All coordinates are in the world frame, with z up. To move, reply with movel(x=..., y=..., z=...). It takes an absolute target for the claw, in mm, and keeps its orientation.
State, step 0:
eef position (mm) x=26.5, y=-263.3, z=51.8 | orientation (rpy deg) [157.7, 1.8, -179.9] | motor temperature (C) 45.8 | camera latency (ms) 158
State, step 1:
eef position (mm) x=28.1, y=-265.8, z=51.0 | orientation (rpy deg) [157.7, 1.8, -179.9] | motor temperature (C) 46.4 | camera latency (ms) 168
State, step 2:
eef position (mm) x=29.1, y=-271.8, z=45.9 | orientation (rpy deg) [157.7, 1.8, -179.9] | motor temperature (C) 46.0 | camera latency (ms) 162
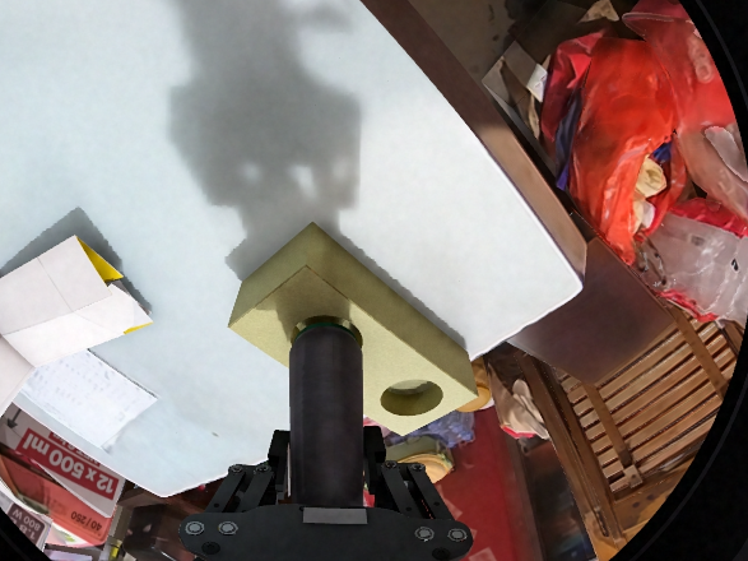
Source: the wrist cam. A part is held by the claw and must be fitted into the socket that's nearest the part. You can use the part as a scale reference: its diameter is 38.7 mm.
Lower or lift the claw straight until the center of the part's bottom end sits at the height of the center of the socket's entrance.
movel(x=29.1, y=-271.8, z=43.0)

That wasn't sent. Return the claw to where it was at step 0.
movel(x=26.5, y=-263.3, z=51.8)

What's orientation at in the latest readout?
[157.7, 1.8, -179.9]
